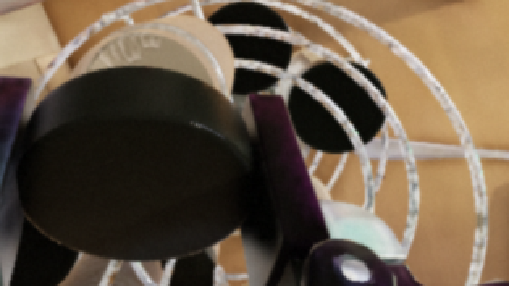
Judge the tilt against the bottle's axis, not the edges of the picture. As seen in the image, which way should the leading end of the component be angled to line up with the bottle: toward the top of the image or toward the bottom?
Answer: bottom
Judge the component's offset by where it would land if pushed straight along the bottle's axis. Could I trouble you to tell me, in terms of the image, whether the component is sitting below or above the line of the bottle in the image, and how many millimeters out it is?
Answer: Below, 3.0 mm
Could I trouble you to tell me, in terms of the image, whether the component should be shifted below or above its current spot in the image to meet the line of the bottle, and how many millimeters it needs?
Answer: Above, 3.0 mm
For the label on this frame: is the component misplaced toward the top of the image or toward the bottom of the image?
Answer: Bottom
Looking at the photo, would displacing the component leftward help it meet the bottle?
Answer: Yes
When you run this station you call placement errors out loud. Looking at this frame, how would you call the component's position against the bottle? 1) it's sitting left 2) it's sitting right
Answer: 2
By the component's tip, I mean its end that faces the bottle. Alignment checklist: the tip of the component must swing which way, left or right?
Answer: right
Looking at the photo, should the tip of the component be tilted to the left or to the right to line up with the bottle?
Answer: To the right.
